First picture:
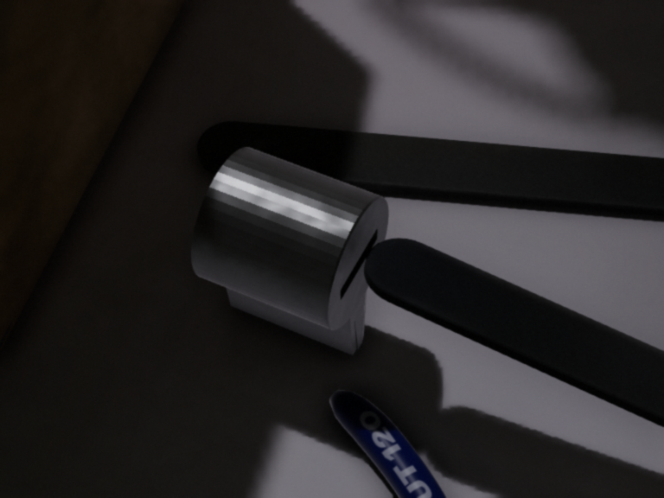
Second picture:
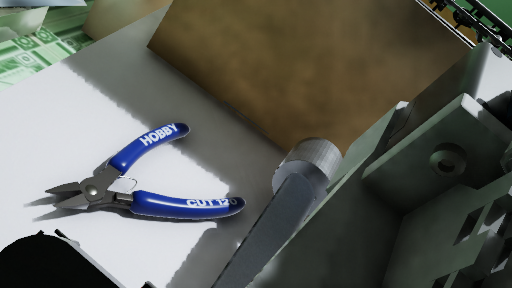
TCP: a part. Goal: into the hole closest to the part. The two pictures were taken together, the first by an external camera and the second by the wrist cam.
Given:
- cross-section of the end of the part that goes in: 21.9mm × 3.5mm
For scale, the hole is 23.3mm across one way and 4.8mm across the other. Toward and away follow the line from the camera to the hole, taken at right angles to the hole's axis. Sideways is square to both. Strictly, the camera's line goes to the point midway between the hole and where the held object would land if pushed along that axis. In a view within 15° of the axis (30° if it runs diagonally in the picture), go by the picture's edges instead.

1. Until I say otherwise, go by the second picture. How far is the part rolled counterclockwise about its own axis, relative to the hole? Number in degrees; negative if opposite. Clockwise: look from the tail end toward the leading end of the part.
-10

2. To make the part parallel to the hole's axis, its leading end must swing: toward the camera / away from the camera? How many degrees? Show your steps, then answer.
Leading end at [305, 180]
50 mm back along its center line: [275, 229]
If it were straight, that would be at [281, 221]
The difference has a component of 10.1 px away from the camera
At about 1.58 px/mm, that's 10.1 / 1.58 = 6.4 mm
Its tail end leans asin(6.4 / 50) = 7° that way, so its leading end points toward the camera
Final answer: 7 deg away

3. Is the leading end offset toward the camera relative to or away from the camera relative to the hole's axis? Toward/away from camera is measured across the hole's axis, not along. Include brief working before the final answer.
The second picture: leading end at [305, 180], hole at [301, 188]
The first picture: leading end at [368, 255], hole at [359, 264]
Let g be the gap along the axis, d the offset away from the second picture's camera, and s the offset to the right in the second picture
s ≈ 0.0 mm
In the second picture it looks -5.6 mm out along the axis: 0.51 g + 0.86 d = -5.6
In the first picture it looks 1.4 mm out along the axis: 0.97 g + 0.24 d + 0.09 s = 1.4
Solving: g = 3.6 mm, d = -8.6 mm
Final answer: Toward

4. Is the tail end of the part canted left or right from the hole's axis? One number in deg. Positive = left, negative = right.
1

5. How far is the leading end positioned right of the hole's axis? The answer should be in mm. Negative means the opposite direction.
0.0
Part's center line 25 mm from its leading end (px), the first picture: [453, 294]
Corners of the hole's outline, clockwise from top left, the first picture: [377, 227], [377, 238], [340, 300], [340, 290]
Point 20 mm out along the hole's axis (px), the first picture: [426, 290]
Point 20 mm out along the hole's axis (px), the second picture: [292, 203]
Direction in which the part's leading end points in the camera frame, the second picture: [0.40, -0.45, 0.80]
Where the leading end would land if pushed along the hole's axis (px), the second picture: [307, 177]
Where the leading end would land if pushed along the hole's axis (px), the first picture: [355, 250]

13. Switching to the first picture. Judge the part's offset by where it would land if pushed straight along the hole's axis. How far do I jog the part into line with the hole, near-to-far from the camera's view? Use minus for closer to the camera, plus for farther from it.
+8.1 mm
